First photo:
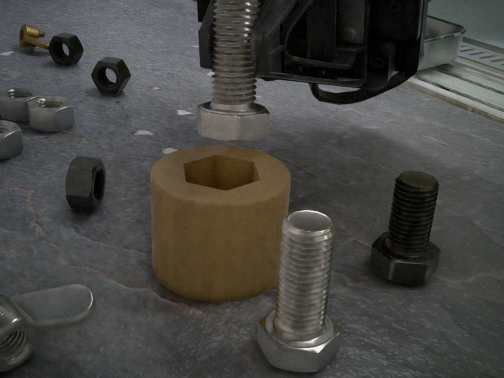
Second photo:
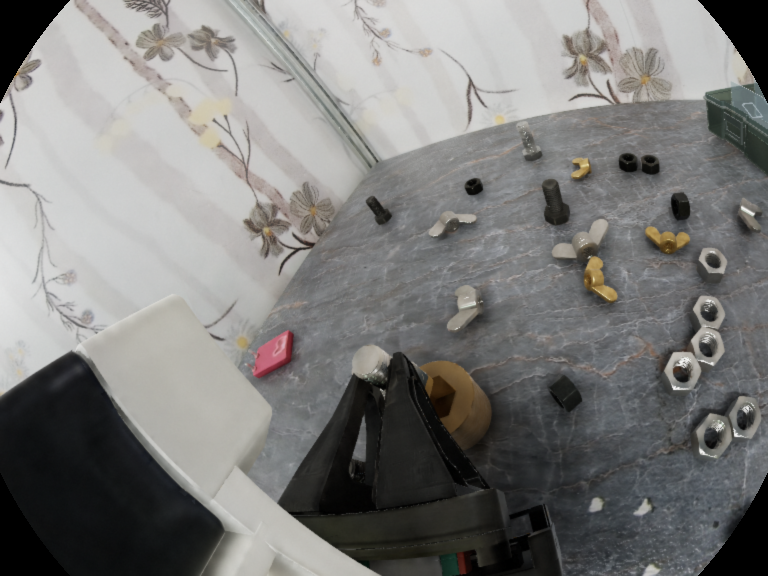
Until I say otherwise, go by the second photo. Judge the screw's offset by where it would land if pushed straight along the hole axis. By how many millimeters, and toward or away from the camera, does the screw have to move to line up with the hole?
4.4 mm toward the camera.
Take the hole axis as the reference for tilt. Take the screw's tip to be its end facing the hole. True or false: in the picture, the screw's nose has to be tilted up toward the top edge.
False
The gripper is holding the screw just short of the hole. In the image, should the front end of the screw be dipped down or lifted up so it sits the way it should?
down
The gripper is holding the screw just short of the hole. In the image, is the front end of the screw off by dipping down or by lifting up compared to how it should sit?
up
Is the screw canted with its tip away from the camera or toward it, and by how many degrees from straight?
Tip away from the camera, 8°
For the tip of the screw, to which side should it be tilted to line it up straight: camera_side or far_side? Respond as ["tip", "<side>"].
["tip", "camera_side"]
